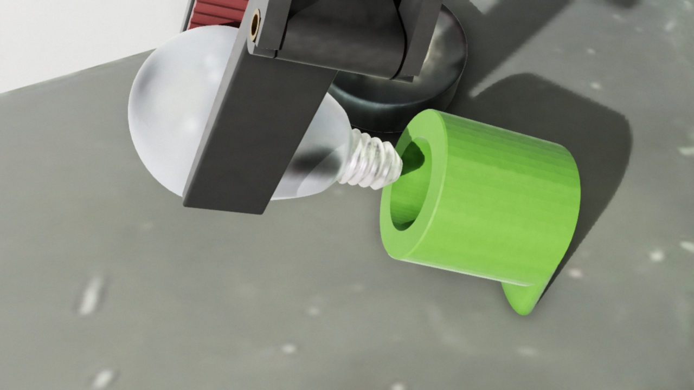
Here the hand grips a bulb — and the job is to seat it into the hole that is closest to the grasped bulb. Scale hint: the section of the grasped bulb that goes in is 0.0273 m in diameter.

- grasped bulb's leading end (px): (399, 171)
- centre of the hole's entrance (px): (409, 183)
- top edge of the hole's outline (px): (421, 135)
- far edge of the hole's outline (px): (393, 179)
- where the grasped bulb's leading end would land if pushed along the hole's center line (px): (409, 173)
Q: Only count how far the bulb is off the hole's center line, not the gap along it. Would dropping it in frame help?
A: Yes
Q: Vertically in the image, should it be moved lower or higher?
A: Lower
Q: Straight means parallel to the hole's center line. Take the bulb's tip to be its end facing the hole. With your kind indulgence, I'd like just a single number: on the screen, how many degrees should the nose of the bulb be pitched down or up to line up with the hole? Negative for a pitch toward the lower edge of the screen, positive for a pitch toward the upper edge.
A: +3°
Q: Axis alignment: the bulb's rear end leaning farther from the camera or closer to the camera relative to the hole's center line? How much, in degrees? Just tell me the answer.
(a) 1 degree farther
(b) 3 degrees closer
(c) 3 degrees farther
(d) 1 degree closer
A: b
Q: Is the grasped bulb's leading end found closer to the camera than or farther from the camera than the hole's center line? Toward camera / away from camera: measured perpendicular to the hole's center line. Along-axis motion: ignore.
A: farther
